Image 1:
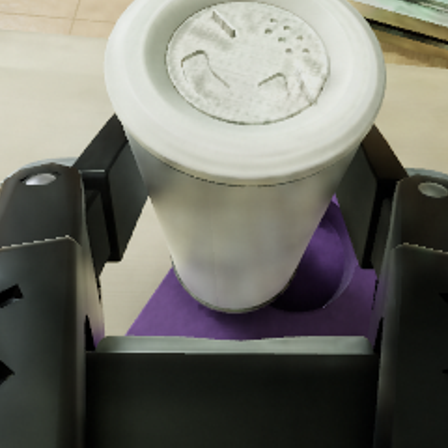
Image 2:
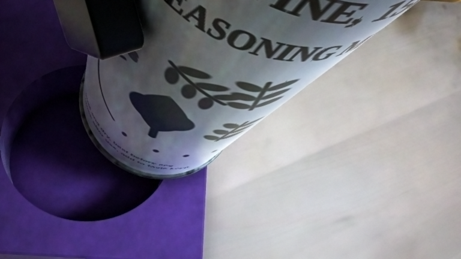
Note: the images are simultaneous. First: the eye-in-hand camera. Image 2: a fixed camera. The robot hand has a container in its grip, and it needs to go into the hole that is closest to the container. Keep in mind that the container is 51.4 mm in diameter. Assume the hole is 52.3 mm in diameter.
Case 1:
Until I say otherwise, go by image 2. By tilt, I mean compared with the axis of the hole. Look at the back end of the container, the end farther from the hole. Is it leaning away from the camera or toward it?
Toward it
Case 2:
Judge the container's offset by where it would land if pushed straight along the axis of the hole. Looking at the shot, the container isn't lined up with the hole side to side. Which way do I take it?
Left
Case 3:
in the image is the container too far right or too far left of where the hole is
too far right
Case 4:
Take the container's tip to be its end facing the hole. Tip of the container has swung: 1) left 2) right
1
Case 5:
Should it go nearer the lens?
Yes
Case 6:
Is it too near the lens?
No
